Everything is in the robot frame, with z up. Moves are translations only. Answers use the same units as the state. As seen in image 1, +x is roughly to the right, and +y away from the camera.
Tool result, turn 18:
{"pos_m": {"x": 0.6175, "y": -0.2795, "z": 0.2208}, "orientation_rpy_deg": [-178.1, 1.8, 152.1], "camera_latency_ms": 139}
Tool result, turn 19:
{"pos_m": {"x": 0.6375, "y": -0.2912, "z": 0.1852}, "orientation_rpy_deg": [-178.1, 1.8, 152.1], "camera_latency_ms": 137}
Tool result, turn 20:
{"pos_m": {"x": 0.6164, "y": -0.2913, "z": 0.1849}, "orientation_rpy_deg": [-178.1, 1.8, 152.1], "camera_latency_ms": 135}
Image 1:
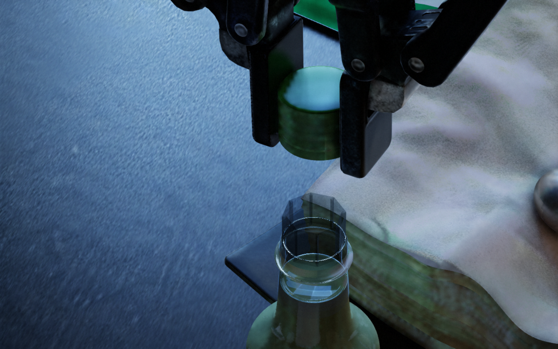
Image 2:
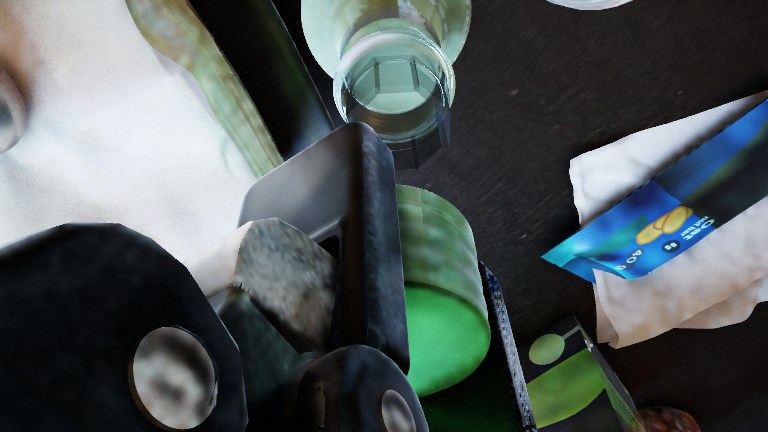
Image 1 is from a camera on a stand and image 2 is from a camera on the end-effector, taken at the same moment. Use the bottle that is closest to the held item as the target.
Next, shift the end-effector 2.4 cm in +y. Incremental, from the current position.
{"x": 0.0000, "y": 0.0240, "z": 0.0000}
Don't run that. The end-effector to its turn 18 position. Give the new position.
{"x": 0.6175, "y": -0.2795, "z": 0.2208}
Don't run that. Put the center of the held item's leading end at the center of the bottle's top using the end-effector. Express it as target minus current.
{"x": -0.0016, "y": -0.0040, "z": -0.0297}
